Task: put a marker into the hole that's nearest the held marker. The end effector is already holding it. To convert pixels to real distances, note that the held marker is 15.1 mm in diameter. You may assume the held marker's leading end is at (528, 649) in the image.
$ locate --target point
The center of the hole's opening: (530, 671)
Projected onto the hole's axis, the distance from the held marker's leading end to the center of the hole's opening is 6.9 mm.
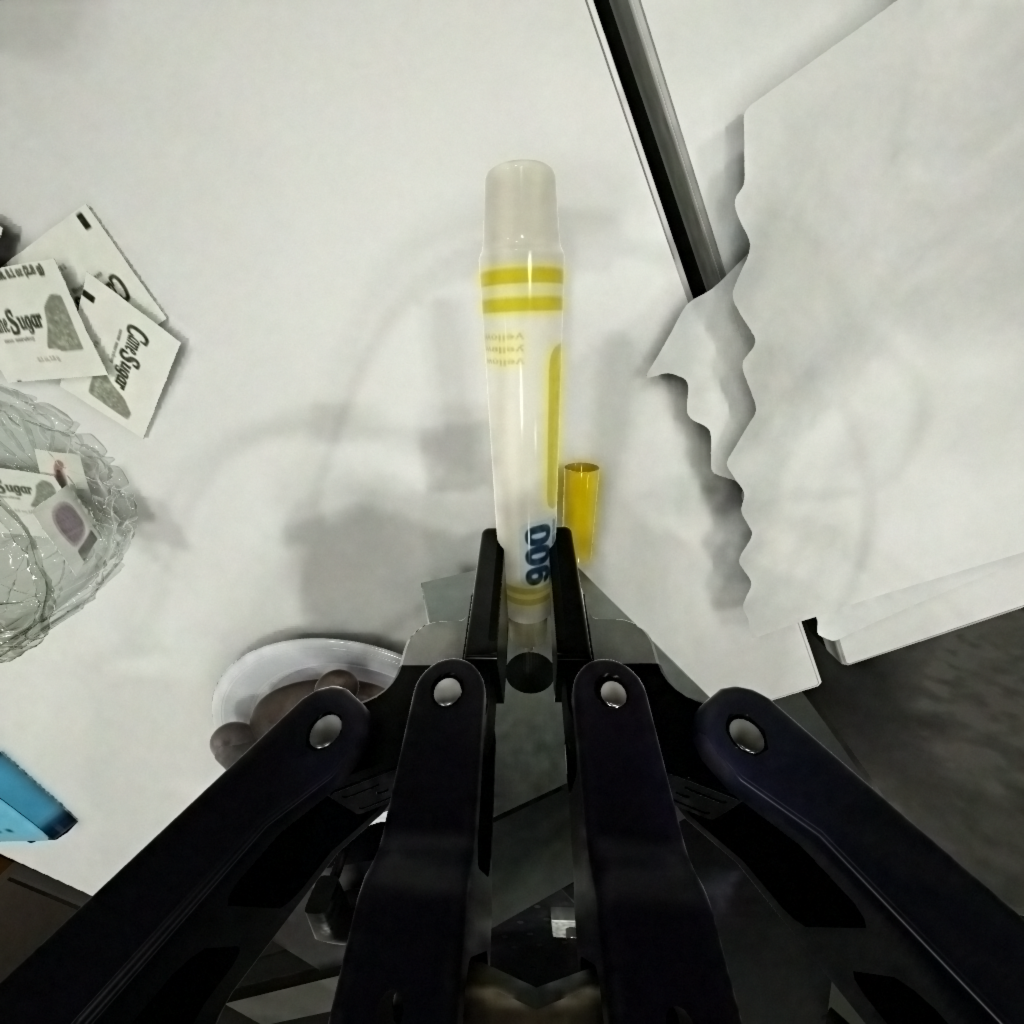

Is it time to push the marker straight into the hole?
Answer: No. Swing the marker's rear end 4.7° to the far side, pivoting on its leading end. Move the marker 2.2 mm to the near side. Then slide it straight in.
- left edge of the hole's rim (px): (505, 671)
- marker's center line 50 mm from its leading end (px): (525, 511)
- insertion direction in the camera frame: [0.04, 0.91, 0.41]
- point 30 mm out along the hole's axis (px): (528, 594)
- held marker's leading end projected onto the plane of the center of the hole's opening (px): (528, 665)
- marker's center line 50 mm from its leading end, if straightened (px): (525, 504)
